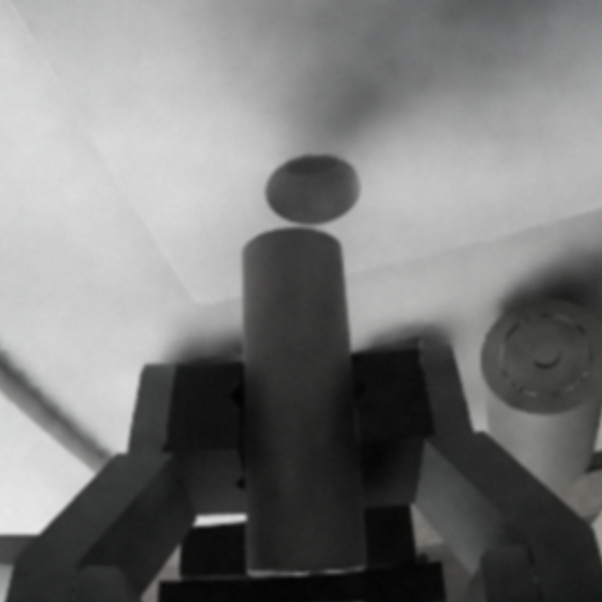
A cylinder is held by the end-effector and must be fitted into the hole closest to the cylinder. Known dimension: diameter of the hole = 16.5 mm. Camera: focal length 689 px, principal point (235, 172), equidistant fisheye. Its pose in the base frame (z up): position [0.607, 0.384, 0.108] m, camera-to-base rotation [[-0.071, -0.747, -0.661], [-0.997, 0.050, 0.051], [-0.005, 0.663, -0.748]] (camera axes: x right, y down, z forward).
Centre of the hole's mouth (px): (313, 191)
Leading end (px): (291, 250)
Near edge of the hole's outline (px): (311, 154)
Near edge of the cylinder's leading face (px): (288, 225)
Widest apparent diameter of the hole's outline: 95 px
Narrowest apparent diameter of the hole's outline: 68 px
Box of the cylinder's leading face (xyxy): [241, 225, 341, 272]
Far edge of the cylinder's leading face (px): (294, 272)
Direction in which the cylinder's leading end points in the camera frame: [-0.01, -0.83, 0.56]
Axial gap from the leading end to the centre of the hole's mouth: 15 mm
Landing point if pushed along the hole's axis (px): (286, 184)
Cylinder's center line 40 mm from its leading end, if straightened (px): (306, 489)
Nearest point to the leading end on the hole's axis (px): (321, 257)

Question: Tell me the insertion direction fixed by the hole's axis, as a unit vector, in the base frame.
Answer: [0.00, 0.00, -1.00]

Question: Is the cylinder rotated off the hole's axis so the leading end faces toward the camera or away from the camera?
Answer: Toward

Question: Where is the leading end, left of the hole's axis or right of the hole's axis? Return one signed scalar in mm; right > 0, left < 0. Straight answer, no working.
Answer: -5

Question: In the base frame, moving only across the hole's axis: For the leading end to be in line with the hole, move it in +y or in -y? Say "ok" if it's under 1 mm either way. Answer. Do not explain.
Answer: -y

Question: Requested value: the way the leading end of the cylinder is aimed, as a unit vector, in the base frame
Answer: [0.24, 0.00, -0.97]

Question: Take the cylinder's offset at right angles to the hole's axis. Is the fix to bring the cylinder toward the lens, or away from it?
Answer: Away from the lens, 2 mm.

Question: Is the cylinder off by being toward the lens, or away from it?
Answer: Toward the lens, 2 mm.

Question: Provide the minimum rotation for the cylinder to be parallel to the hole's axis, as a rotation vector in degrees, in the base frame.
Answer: [0, 14, 0]
